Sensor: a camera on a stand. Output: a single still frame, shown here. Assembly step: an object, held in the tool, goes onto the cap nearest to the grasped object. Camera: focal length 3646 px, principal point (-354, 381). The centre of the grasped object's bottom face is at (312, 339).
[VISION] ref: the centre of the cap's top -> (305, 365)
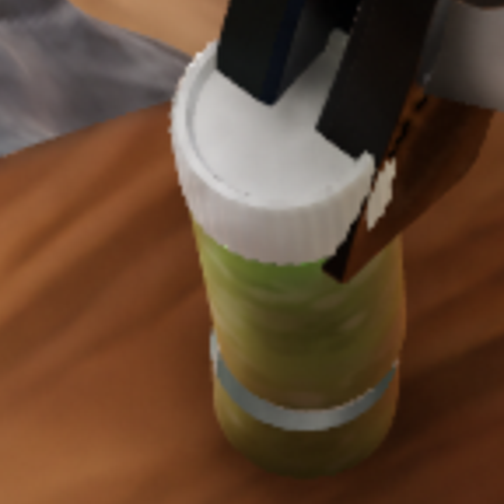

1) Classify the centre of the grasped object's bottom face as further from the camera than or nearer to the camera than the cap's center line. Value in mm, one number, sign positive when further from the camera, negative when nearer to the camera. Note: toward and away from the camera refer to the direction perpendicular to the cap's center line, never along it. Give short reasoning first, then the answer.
Leading end at (312, 339), cap at (305, 365)
Gap along the axis ≈ 3.3 mm
Pushed straight on, it lands at (312, 352)
Its miss has a component of 12.7 px further from the camera
Scale that way ≈ 9.29 px/mm
Offset = 12.7 / 9.29 = 1.4 mm
So: 1.4
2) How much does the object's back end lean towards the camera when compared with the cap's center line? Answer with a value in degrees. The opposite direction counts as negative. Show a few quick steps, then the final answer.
Leading end at (312, 339)
50 mm back along its center line: (290, 131)
If it were straight, that would be at (313, 102)
The difference has a component of 28.6 px nearer to the camera
At about 10.43 px/mm, that's 28.6 / 10.43 = 2.7 mm
Its back end leans asin(2.7 / 50) = 3° that way, so its leading end points further from the camera
So: 3
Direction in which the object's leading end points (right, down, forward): [0.20, 0.34, 0.92]
